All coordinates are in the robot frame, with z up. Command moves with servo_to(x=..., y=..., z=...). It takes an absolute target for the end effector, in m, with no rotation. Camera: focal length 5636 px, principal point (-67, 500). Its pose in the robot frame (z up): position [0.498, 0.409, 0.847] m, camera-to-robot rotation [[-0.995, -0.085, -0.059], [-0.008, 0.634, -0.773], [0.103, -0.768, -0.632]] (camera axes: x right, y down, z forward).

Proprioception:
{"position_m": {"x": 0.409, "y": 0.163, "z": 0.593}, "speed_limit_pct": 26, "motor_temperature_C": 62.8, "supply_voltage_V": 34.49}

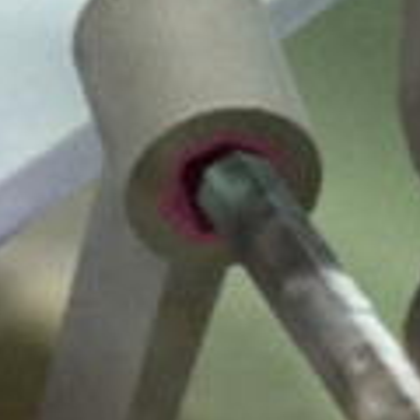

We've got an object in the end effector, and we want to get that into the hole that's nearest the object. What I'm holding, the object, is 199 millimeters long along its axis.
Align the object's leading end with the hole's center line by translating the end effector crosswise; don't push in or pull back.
servo_to(x=0.408, y=0.163, z=0.589)
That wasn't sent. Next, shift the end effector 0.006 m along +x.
servo_to(x=0.415, y=0.163, z=0.593)
